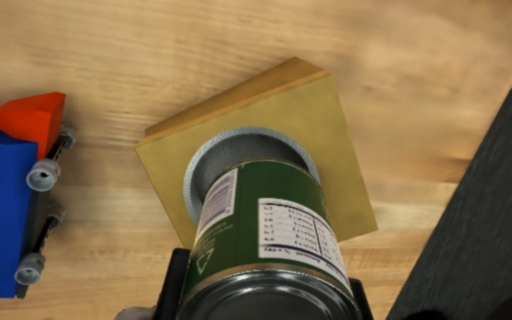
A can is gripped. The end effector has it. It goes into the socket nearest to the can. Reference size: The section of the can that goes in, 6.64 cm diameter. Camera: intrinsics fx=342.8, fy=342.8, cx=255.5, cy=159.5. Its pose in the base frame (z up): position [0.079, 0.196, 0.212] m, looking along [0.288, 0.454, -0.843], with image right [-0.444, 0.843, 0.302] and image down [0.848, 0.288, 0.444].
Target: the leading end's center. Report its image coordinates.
(264, 210)

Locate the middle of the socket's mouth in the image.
(251, 193)

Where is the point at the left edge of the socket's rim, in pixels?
(190, 191)

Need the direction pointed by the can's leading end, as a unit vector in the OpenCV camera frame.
[0.00, -0.47, 0.88]

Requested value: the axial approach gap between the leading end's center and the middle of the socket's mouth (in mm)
8.2 mm

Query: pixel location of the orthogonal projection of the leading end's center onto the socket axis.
(251, 199)

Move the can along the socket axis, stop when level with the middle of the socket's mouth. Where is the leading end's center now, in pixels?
(264, 204)

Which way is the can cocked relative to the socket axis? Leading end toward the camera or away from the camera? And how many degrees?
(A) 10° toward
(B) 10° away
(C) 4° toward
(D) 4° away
A

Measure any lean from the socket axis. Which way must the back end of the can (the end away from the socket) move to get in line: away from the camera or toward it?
Toward it

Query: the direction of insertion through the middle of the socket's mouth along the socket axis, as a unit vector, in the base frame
[0.00, 0.35, -0.94]

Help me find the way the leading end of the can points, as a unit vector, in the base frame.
[-0.14, 0.27, -0.95]

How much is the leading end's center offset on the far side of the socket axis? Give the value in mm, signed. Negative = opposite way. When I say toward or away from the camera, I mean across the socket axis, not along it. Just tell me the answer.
6.3

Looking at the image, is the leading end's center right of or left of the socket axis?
Right

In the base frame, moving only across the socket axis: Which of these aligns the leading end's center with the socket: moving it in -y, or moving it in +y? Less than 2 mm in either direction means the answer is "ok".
-y

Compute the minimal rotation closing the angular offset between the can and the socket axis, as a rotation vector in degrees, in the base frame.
[5, -8, -3]

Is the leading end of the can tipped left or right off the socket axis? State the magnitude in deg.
Left, 1°

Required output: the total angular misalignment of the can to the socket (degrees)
10°
